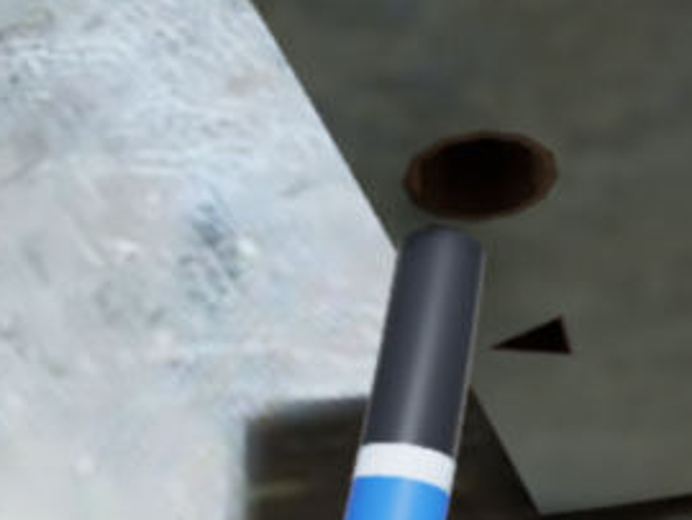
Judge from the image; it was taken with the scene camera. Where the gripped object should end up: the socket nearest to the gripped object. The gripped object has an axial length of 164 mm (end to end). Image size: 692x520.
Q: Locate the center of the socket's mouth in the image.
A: (480, 179)
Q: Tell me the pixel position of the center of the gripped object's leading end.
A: (443, 235)
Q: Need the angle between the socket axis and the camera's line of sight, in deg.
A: 56 degrees
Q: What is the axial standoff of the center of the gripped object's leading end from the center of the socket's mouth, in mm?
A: 2.0 mm
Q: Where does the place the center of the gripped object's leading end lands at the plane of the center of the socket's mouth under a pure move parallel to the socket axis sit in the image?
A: (442, 216)
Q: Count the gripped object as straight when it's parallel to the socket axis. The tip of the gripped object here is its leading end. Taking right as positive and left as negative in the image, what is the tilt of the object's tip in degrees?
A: 9°
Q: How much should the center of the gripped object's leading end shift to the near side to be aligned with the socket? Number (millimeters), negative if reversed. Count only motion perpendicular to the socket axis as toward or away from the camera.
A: 5.2
